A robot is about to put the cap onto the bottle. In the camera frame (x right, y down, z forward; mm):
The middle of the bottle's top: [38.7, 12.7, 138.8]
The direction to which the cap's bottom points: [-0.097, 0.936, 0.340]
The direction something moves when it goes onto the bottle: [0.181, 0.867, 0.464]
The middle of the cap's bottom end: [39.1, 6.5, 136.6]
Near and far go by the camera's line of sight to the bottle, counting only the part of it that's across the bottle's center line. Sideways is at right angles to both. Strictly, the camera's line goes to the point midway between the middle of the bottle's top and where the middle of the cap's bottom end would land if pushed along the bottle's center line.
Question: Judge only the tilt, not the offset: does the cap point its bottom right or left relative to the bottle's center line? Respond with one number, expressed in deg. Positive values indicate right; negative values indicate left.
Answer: -14
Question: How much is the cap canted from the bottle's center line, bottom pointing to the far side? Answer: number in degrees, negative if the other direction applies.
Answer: -12
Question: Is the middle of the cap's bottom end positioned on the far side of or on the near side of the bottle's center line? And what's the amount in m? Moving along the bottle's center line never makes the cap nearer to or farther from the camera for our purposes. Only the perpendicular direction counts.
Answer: far side, 0.0013 m
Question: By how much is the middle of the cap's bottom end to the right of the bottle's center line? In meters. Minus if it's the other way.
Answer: 0.0013
